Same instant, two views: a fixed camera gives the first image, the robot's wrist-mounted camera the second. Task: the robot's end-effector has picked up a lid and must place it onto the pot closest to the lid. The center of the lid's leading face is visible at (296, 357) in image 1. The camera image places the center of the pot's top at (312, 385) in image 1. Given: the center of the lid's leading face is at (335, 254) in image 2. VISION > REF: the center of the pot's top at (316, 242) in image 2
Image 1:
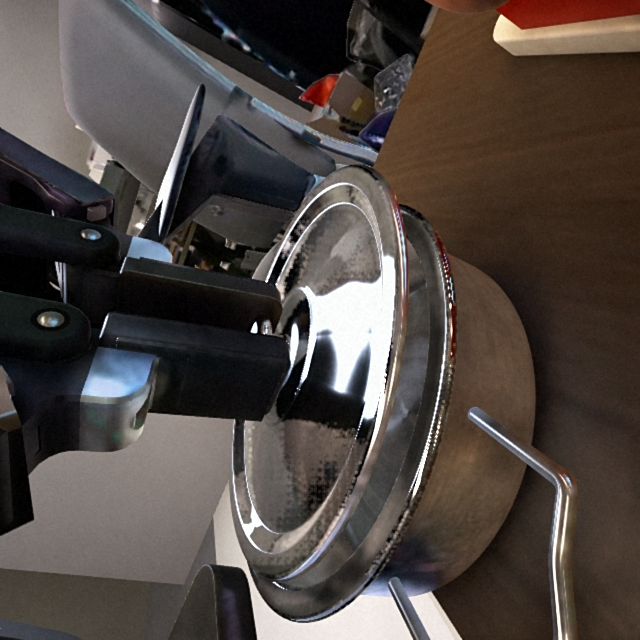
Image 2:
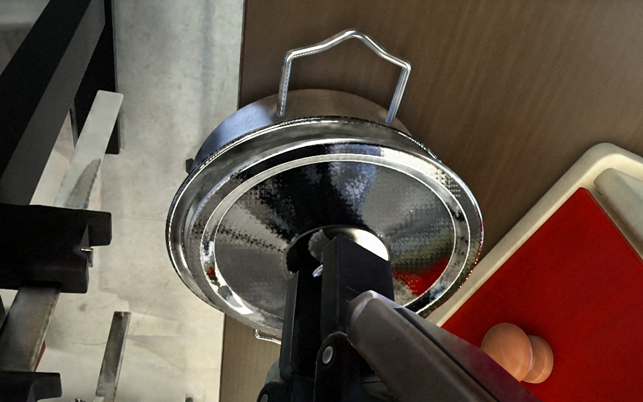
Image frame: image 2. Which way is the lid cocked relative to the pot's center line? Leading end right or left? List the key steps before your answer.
Leading end at (335, 254)
10 mm back along its center line: (337, 277)
If it were straight, that would be at (339, 277)
The difference has a component of 2.6 px left
At about 3.12 px/mm, that's 2.6 / 3.12 = 0.8 mm
Its tail end leans asin(0.8 / 10) = 5° that way, so its leading end points right
=> Right

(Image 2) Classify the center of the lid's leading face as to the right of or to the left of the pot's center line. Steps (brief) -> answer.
Leading end at (335, 254), pot at (316, 242)
Gap along the axis ≈ 6.5 mm
Pushed straight on, it lands at (332, 240)
Its miss has a component of 16.3 px right
Scale that way ≈ 2.91 px/mm
Offset = 16.3 / 2.91 = 5.6 mm
=> Right
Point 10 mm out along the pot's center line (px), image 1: (277, 375)
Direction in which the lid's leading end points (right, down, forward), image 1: [0.90, 0.24, 0.37]
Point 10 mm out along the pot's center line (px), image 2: (319, 264)
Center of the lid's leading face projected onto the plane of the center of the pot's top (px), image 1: (318, 364)

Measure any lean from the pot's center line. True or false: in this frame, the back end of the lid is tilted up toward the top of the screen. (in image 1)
False

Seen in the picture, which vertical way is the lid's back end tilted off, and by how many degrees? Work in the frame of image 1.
Down, 5°

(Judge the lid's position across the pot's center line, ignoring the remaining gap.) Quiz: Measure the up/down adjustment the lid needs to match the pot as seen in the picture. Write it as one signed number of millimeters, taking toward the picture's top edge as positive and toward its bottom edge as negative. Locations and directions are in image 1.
-5.6 mm
